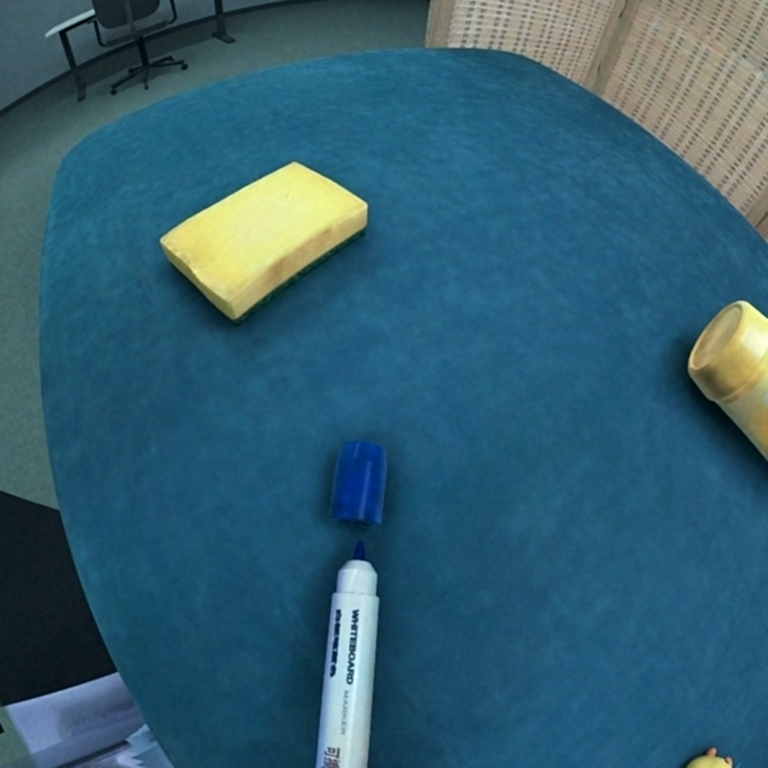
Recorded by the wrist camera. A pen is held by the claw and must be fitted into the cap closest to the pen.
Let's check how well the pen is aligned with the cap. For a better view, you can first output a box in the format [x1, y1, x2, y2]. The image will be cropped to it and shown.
[290, 480, 430, 620]
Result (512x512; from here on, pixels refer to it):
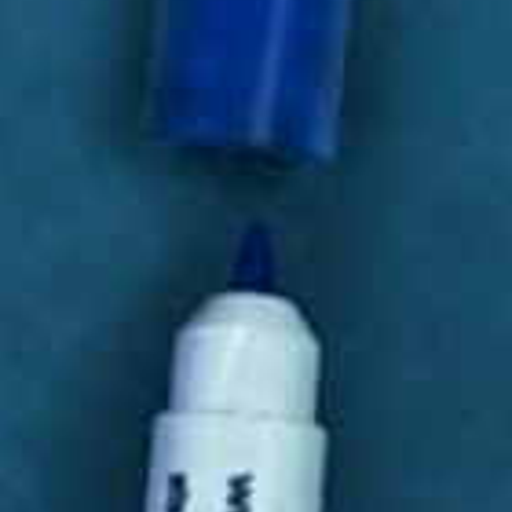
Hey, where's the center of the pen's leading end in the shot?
(258, 225)
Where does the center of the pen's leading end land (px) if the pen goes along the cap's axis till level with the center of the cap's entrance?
(266, 154)
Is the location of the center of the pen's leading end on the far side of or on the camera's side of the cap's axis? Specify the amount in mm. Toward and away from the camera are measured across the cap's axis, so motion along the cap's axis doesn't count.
Can't tell exactly from this view: probably between 16.0 mm to the camera's side and 3.0 mm to the far side. A closer look or another angle would help.
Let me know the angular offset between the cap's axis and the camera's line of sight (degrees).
85.2°
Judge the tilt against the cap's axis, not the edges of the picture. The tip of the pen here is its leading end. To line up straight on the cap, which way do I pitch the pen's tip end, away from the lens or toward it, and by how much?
Toward the lens, 14.9°
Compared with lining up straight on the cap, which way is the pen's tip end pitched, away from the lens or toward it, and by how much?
Away from the lens, 14.9°
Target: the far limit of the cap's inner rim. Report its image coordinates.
(236, 159)
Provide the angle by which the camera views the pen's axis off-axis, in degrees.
73.0°
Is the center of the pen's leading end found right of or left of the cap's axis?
Right
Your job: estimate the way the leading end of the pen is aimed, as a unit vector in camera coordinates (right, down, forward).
[0.06, -0.76, 0.65]
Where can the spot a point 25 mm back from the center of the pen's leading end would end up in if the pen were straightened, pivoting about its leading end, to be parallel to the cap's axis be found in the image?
(229, 474)
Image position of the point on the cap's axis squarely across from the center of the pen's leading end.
(228, 223)
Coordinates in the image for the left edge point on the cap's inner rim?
(168, 145)
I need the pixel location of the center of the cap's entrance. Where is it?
(236, 154)
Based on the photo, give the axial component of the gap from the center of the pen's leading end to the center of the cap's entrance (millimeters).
7.1 mm
